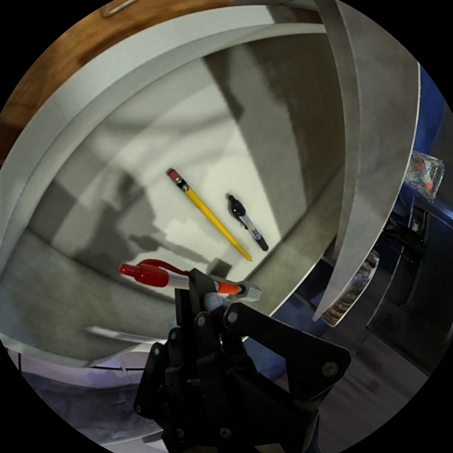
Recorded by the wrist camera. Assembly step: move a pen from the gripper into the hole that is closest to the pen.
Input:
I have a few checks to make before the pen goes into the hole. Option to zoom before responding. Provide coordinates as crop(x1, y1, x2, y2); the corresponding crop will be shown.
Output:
crop(190, 240, 290, 340)
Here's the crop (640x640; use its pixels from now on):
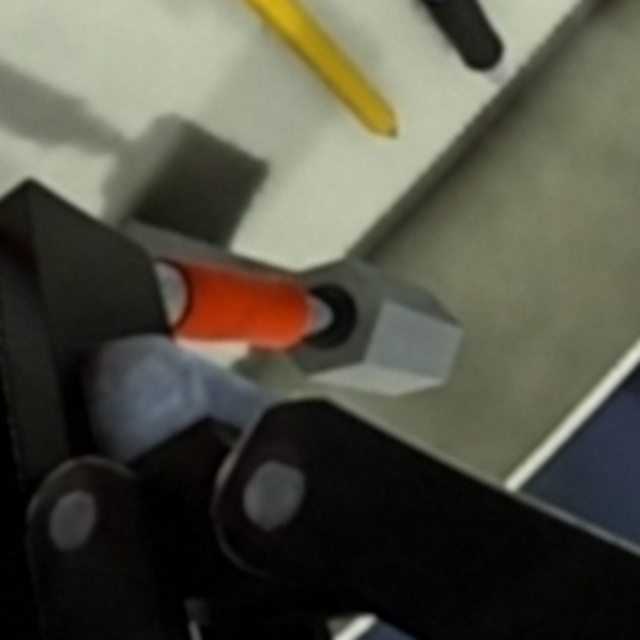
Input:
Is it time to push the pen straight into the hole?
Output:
Not yet. Tilt the pen's back end 4.6° toward the top of the picture and 5.0° further from the camera, pivoting on its leading end. Then guide it straight in.
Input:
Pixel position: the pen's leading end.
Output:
(320, 316)
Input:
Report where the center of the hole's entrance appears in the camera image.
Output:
(325, 316)
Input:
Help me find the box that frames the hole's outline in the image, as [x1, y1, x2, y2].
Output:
[294, 282, 357, 351]
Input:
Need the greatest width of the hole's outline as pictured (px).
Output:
70
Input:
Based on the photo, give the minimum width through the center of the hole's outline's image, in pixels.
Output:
62
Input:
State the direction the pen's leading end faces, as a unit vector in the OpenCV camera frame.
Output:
[0.46, 0.36, 0.81]
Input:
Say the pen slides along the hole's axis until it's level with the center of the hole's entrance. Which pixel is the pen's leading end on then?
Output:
(324, 317)
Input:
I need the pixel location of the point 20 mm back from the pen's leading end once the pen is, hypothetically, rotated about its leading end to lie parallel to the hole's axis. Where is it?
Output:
(266, 299)
